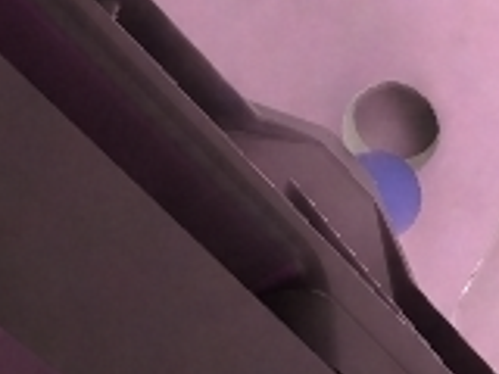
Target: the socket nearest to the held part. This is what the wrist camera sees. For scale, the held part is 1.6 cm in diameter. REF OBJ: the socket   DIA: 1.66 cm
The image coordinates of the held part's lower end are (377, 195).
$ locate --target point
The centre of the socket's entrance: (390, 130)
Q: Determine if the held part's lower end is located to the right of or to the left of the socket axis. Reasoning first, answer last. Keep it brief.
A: Leading end at (377, 195), socket at (390, 130)
Gap along the axis ≈ 4.9 mm
Pushed straight in, it lands at (380, 188)
Its miss has a component of 8.5 px left
Scale that way ≈ 5.62 px/mm
Offset = 8.5 / 5.62 = 1.5 mm
Final answer: Left
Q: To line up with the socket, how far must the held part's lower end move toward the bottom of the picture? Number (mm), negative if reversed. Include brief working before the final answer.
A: Leading end at (377, 195), socket at (390, 130)
Gap along the axis ≈ 4.9 mm
Pushed straight in, it lands at (380, 188)
Its miss has a component of 58.5 px toward the bottom of the picture
Scale that way ≈ 5.48 px/mm
Offset = 58.5 / 5.48 = 10.7 mm
Final answer: -10.7
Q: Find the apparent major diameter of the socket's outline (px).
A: 96 px
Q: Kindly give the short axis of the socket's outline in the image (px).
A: 92 px
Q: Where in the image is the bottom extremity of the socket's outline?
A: (389, 177)
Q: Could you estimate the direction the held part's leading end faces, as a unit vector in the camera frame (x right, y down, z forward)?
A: [0.36, -0.07, 0.93]
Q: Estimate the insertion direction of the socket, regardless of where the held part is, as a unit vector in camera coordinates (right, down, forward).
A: [0.19, -0.23, 0.96]
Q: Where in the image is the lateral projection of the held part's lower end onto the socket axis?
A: (387, 136)
